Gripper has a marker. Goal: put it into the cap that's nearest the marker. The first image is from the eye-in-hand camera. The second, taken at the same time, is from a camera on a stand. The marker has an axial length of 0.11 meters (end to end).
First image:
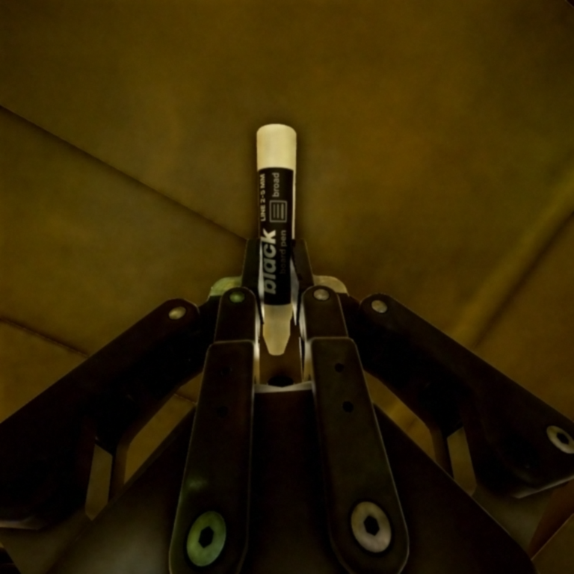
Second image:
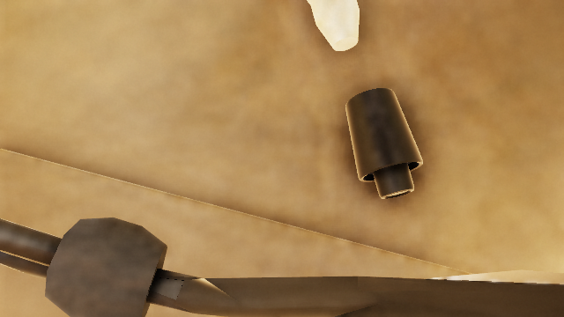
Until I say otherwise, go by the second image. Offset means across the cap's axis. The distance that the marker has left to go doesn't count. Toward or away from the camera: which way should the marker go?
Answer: Away from the camera

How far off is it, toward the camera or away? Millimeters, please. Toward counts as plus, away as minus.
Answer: +2 mm

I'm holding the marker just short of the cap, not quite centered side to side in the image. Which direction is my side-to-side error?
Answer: Leftward.
